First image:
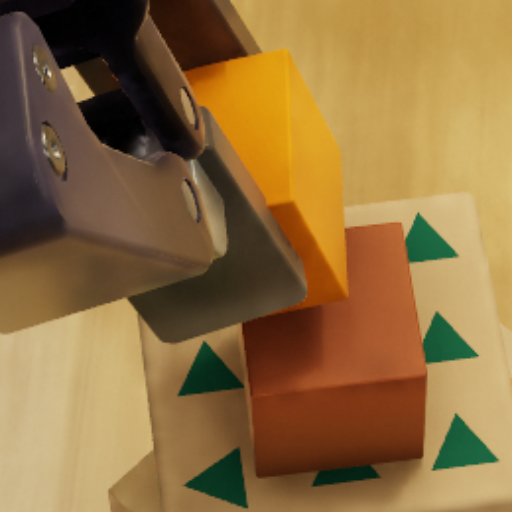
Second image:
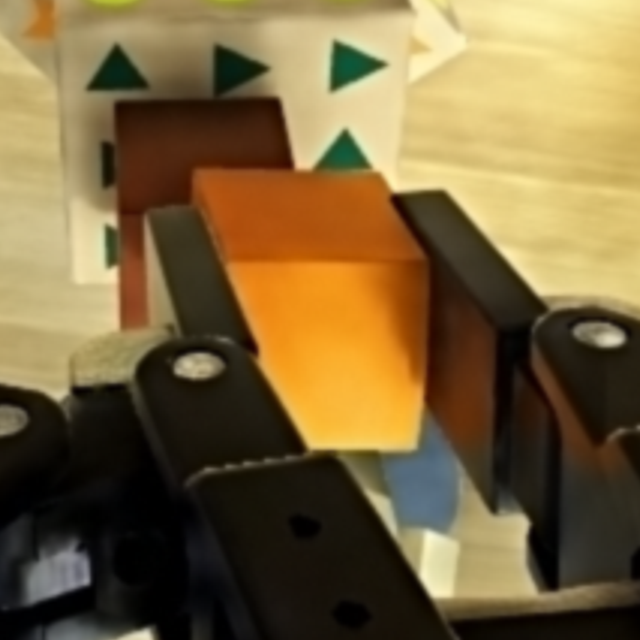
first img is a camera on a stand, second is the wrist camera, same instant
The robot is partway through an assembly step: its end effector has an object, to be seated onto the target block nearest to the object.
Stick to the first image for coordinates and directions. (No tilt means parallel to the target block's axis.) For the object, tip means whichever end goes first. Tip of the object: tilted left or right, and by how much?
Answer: Right by 17°
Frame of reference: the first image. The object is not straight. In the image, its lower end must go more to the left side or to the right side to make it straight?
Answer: left
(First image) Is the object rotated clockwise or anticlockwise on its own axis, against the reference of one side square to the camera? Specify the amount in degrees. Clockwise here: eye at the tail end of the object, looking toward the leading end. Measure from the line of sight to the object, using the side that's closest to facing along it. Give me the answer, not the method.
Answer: clockwise, 24 degrees
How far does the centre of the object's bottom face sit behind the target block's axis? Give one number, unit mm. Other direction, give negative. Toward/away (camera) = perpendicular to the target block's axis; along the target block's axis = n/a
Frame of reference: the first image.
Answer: 8.0
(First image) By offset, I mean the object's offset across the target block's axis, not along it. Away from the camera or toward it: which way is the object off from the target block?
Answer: away
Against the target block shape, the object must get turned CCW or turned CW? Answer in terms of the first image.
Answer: CCW
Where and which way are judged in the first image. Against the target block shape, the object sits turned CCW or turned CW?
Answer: CW
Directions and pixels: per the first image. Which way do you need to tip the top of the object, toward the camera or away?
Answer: toward
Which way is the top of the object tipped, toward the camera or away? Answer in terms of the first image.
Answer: away
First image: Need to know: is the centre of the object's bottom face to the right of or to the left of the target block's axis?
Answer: left
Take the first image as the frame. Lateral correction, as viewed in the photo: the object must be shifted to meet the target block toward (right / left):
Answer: Right
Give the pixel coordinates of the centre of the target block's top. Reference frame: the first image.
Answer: (327,306)
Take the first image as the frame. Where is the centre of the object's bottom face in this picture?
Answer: (258,241)
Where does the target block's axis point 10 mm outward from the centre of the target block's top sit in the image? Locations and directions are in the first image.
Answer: (327,270)
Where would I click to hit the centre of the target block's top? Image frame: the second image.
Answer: (209,276)
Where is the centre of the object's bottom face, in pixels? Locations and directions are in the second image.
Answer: (279,255)
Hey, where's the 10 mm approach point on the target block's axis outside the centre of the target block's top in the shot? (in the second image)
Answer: (215,330)
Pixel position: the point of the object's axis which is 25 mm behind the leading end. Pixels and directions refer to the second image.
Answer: (323,356)
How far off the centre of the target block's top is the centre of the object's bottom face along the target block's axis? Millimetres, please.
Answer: 4.9 mm
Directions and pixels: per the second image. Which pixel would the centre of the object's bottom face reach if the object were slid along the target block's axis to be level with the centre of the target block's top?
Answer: (274,230)
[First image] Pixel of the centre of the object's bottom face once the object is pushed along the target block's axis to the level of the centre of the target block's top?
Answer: (259,259)
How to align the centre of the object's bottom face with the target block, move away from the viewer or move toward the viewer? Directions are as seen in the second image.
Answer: away
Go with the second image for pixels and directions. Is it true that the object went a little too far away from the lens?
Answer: No
